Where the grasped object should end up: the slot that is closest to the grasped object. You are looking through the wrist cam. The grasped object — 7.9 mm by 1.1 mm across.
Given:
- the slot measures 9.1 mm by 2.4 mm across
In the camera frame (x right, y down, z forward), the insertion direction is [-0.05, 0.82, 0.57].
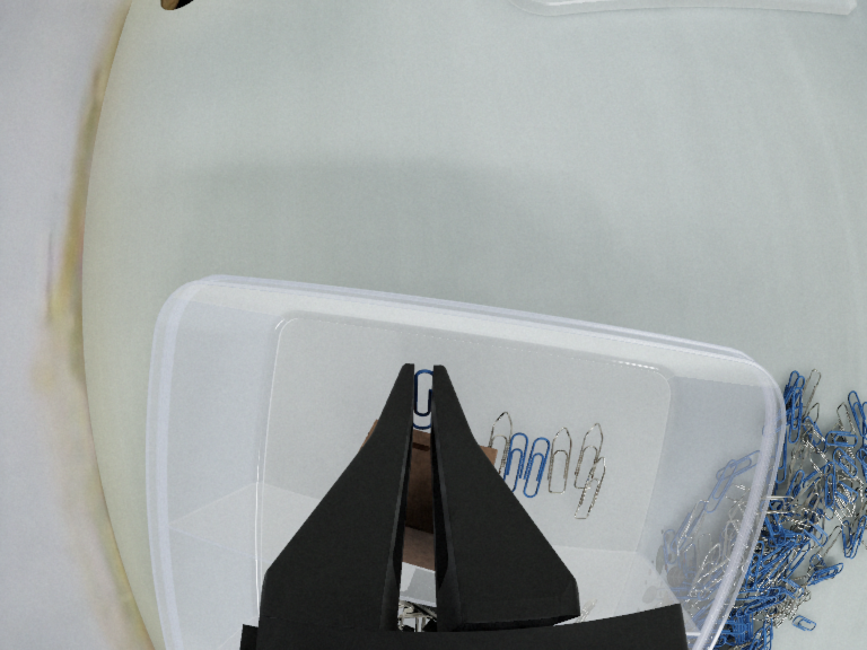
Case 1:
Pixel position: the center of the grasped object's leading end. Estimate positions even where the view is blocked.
[421, 429]
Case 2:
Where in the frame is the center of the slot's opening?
[416, 445]
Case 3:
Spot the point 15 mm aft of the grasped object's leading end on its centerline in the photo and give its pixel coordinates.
[422, 399]
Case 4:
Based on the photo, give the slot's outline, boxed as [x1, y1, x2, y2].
[403, 440, 429, 451]
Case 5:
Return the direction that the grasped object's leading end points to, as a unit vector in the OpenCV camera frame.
[-0.04, 0.78, 0.63]
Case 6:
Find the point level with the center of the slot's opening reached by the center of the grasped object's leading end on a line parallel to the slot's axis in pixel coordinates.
[421, 437]
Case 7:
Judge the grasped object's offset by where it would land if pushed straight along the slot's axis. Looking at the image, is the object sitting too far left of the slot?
No
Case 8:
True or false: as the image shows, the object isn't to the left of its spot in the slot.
True
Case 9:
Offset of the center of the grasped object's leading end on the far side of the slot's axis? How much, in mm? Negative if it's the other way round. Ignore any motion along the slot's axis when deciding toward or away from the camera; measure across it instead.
3.9
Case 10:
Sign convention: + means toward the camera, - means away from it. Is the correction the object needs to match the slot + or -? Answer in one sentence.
The correction is +.
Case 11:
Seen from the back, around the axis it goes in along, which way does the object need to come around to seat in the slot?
Clockwise
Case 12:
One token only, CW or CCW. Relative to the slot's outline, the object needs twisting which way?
CW
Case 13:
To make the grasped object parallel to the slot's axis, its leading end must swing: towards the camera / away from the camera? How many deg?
4° towards
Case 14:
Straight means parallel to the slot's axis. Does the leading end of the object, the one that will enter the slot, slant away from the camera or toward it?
away
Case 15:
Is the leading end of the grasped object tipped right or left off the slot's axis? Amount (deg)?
0°
